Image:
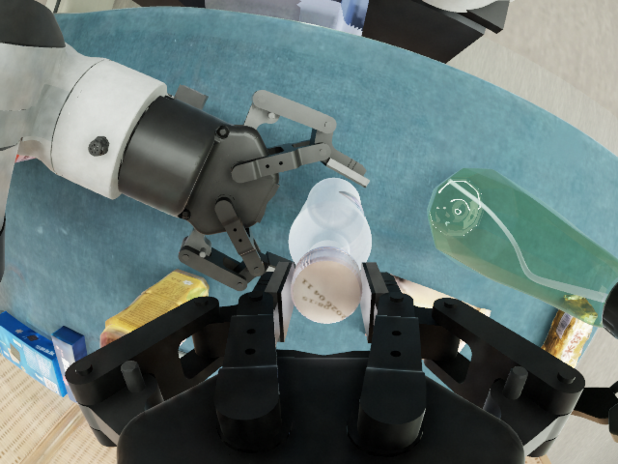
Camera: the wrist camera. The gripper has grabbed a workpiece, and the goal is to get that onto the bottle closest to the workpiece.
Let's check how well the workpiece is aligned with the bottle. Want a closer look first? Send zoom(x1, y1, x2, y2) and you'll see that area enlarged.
zoom(280, 200, 420, 340)
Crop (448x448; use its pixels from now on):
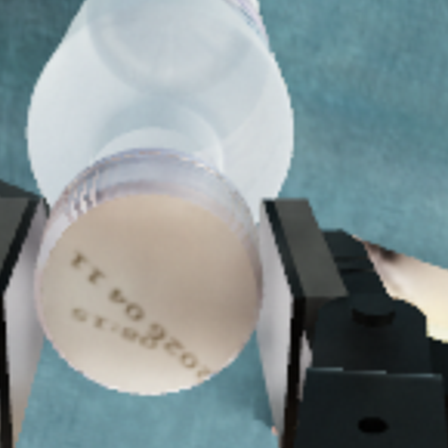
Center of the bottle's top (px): (153, 195)
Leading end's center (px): (151, 251)
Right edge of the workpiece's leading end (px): (258, 258)
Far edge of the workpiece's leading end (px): (143, 349)
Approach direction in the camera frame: [0.08, -0.24, 0.97]
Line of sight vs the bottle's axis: 19 degrees
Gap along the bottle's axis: 27.5 mm
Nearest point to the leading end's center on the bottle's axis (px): (149, 255)
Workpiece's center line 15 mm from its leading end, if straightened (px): (147, 293)
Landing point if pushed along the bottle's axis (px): (155, 192)
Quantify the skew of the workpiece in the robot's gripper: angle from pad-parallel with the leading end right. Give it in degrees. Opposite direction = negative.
0
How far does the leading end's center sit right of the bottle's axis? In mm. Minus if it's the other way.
0.3
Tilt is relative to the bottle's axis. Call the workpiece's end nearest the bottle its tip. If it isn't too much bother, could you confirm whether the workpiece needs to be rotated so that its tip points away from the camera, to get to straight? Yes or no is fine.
No
